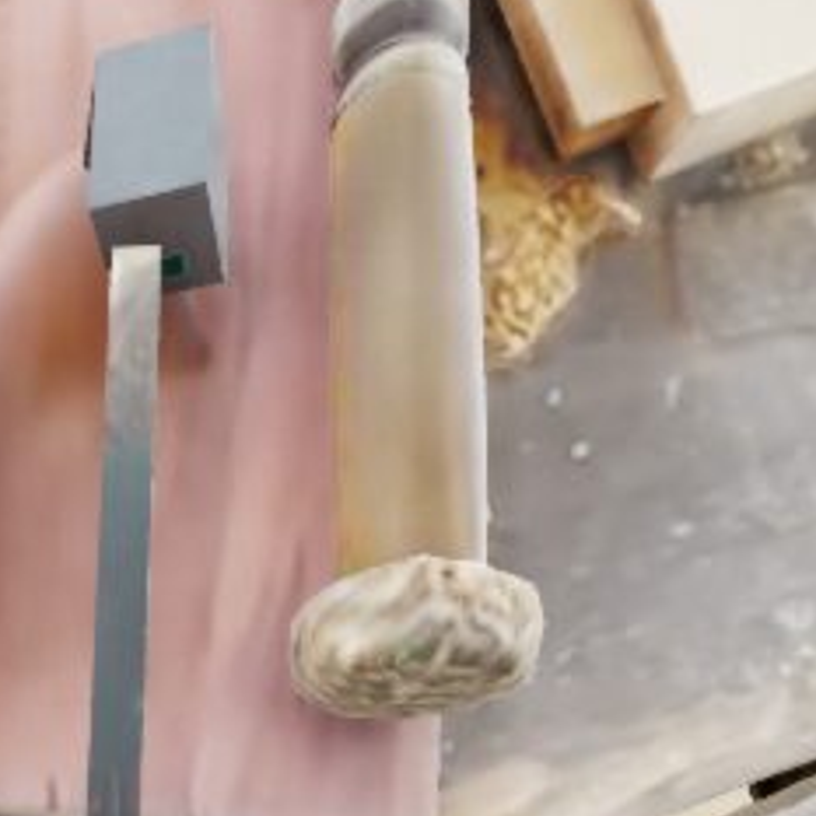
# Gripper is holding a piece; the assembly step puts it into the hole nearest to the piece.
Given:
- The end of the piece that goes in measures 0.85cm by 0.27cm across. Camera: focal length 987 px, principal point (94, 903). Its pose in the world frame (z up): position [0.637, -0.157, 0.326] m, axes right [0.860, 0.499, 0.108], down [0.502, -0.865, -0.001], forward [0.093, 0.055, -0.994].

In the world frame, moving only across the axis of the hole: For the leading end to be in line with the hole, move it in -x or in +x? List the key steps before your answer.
Move right ≈ 3.9 mm, along [0.88, 0.46, 0.13]
Move away from the camera ≈ 7.9 mm, along [0.24, -0.18, -0.95]
x: 3.9 × 0.88 + 7.9 × 0.24 = 5.3 mm
So: +x
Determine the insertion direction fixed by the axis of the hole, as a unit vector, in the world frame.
[-0.41, 0.87, -0.27]
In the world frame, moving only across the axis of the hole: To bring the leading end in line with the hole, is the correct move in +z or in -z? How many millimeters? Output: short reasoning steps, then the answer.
Move right ≈ 3.9 mm, along [0.88, 0.46, 0.13]
Move away from the camera ≈ 7.9 mm, along [0.24, -0.18, -0.95]
z: 3.9 × 0.13 + 7.9 × -0.95 = -7.0 mm
So: -z, 7.0 mm
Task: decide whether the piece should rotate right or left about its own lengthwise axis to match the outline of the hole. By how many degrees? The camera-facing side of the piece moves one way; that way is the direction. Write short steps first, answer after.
Across its leading end, its midline runs from (113, 249) to (160, 247)
Matched to the hole, that would run from (113, 252) to (160, 243)
So it's rolled about 11° right
So: left, 11°
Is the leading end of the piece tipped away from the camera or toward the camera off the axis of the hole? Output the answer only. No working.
toward
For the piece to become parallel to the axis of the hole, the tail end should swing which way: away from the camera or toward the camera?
toward
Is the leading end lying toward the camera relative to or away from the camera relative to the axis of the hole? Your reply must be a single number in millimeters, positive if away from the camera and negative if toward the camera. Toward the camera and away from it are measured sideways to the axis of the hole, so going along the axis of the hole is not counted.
-7.9
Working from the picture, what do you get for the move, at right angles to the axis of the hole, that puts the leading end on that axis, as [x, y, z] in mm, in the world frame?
[5.3, 0.4, -7.0]
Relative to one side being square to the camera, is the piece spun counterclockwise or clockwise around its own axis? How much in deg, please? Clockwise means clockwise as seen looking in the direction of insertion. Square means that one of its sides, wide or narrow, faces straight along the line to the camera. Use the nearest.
counterclockwise, 5°
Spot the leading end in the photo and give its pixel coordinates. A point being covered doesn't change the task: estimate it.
(136, 248)
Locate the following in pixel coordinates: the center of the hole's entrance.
(157, 270)
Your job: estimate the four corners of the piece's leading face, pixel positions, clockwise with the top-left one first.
(112, 247), (160, 245), (160, 249), (113, 251)
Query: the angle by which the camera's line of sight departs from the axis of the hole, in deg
41°
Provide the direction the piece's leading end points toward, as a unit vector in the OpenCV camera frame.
[0.04, -0.98, 0.18]
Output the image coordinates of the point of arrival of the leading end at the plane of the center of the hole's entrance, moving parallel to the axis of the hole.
(137, 230)
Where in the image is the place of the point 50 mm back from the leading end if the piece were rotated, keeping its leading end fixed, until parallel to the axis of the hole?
(125, 484)
